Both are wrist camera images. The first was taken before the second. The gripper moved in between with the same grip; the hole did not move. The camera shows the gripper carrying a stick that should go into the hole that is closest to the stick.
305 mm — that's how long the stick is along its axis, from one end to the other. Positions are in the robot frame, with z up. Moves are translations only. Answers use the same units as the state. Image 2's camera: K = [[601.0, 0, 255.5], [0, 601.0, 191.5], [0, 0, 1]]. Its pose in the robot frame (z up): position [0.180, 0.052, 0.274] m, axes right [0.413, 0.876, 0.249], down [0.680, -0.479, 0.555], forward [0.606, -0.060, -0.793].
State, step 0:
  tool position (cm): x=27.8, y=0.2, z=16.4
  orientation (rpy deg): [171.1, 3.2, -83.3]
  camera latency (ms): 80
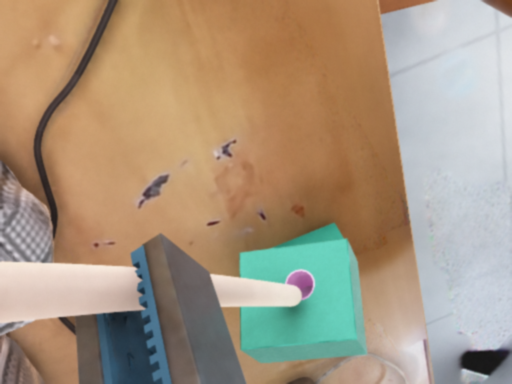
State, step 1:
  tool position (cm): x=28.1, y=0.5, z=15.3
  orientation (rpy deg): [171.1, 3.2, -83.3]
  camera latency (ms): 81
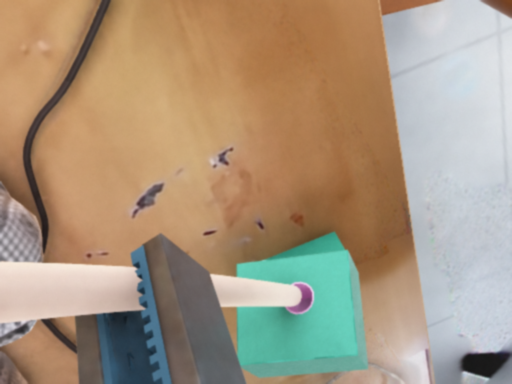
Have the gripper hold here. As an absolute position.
x=28.1, y=0.5, z=15.3

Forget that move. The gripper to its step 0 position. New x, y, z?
x=27.8, y=0.2, z=16.4

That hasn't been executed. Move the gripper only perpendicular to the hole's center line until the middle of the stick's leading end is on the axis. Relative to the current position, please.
x=0.1, y=0.2, z=0.1
